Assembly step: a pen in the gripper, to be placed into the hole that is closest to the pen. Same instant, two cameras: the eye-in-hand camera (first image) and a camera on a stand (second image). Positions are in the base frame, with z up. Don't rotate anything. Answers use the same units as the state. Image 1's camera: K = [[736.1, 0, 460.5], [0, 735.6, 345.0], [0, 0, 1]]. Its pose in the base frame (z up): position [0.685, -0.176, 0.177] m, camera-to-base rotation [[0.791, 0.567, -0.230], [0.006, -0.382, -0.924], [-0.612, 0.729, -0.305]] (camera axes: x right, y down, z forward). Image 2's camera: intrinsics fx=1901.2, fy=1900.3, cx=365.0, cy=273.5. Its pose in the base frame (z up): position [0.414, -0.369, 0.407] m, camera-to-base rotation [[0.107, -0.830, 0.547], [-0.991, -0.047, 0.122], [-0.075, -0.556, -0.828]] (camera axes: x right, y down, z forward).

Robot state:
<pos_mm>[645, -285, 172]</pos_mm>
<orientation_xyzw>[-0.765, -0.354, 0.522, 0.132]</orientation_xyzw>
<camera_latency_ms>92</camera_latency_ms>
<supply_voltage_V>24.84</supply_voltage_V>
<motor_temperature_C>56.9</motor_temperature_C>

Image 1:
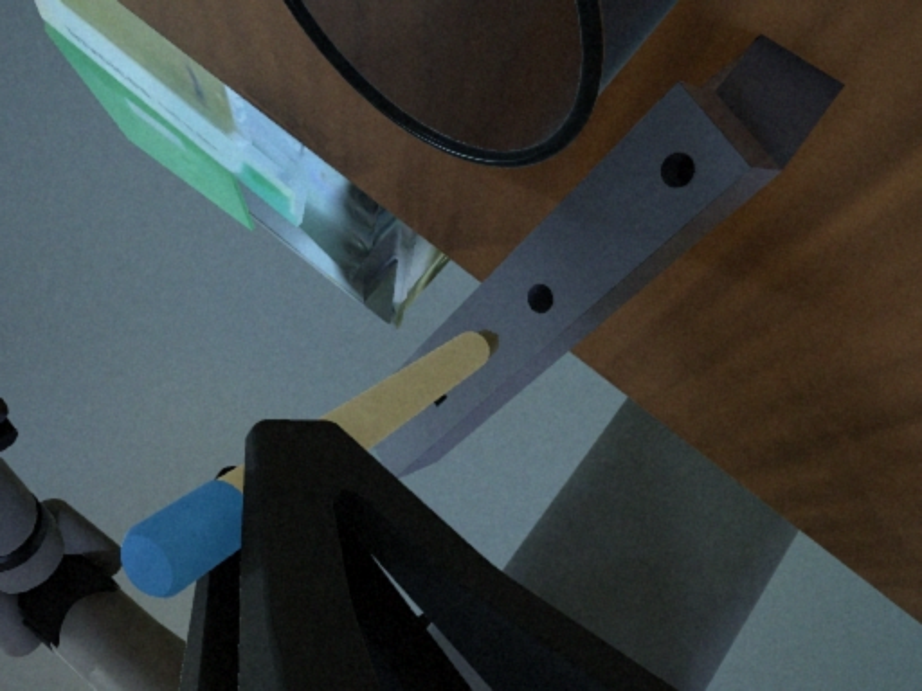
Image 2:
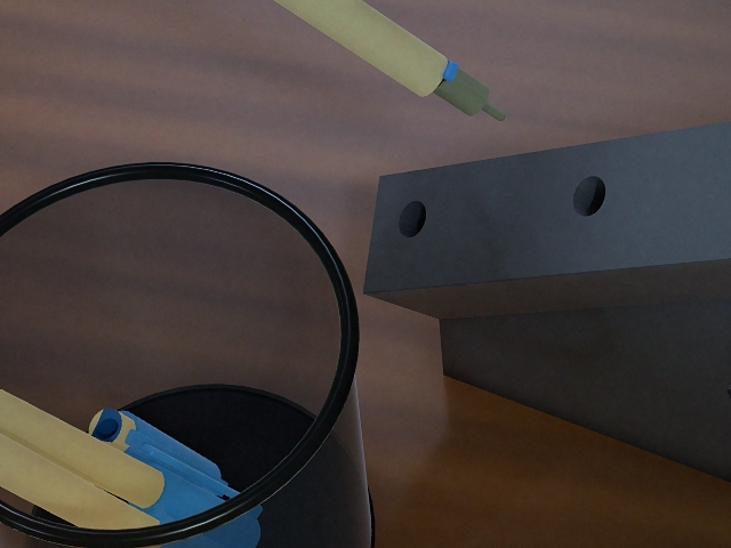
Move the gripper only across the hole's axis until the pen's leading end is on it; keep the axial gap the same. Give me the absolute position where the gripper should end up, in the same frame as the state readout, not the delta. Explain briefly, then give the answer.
Now at [645, -285, 172]
Move by [-7, 1, -3]
x: 645 - 7 = 638
y: -285 + 1 = -284
z: 172 - 3 = 169
Answer: [638, -284, 169]
